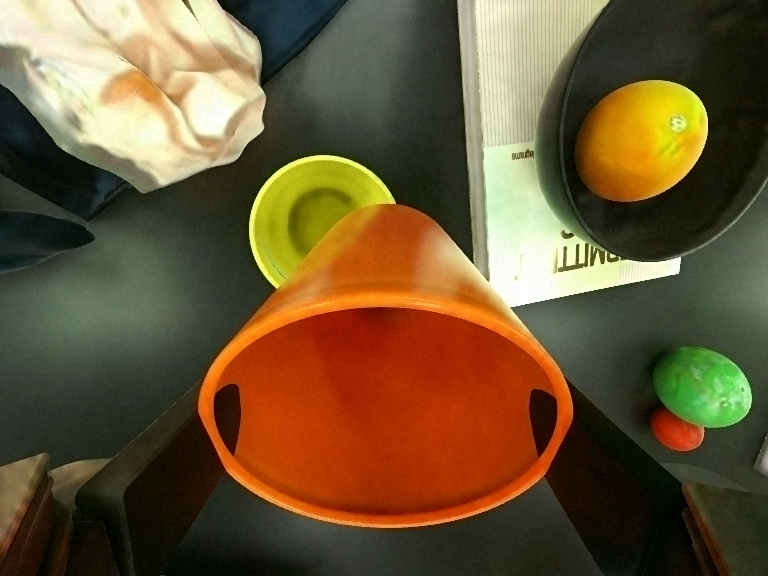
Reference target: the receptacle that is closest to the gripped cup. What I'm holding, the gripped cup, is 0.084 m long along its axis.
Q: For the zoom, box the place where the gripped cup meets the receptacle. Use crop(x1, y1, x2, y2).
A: crop(150, 60, 560, 470)
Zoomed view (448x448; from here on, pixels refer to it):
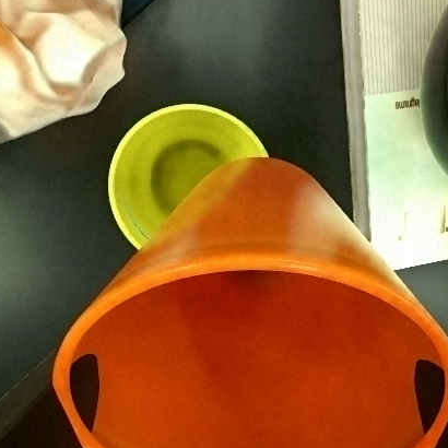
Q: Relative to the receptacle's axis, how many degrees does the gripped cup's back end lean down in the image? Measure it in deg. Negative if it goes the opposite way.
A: 18.0
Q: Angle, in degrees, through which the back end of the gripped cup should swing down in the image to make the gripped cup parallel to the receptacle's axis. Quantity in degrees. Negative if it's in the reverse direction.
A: -18.0
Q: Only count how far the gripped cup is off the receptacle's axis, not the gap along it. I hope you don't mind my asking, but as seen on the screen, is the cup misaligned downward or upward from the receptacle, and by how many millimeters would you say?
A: Downward, 10.1 mm
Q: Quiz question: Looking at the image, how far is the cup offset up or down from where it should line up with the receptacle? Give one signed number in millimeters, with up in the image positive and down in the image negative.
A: -10.1 mm
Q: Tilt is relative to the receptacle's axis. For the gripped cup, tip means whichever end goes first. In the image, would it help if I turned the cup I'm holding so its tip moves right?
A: No
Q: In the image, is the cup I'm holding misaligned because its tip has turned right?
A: Yes
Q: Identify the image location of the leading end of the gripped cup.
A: (258, 223)
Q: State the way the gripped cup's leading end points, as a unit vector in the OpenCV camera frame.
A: [0.01, -0.53, 0.85]
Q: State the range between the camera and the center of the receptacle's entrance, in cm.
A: 17.1 cm
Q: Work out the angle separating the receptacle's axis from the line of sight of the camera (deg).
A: 4.8°
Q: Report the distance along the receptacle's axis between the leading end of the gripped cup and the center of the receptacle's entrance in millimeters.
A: Hard to tell when looking along the axis: about 20 to 38 mm. A look from the side would settle it.
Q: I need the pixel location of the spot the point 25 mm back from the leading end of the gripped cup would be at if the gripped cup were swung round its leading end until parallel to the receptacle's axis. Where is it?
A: (273, 236)
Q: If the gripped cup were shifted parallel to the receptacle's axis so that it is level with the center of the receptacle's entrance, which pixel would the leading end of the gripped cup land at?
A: (245, 212)
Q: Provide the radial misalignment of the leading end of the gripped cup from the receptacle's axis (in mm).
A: 25.6 mm
